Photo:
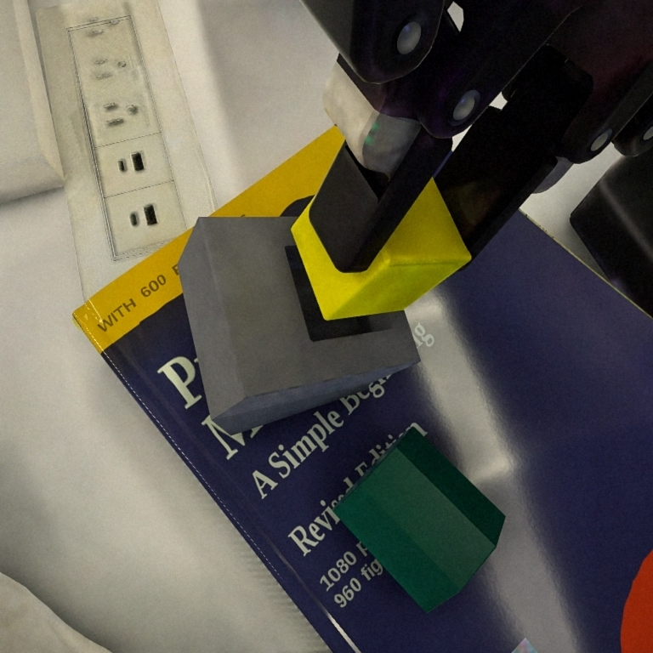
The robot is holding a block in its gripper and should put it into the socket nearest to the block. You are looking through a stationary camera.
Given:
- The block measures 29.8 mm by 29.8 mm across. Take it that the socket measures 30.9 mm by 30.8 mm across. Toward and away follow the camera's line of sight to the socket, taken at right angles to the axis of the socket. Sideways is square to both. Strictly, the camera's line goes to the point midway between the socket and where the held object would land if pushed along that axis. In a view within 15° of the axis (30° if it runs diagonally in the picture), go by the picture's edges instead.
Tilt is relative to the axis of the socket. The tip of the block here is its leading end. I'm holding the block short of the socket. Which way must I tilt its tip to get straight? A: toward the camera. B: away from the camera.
B
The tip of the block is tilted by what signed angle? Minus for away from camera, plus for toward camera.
+6°
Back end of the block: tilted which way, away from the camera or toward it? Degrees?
Away from the camera, 6°
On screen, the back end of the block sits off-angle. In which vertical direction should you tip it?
Down
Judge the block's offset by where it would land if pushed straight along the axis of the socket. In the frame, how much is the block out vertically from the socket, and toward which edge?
3 mm, toward the top edge
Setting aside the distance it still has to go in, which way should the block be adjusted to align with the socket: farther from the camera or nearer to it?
Farther
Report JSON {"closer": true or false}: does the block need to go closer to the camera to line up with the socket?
{"closer": false}
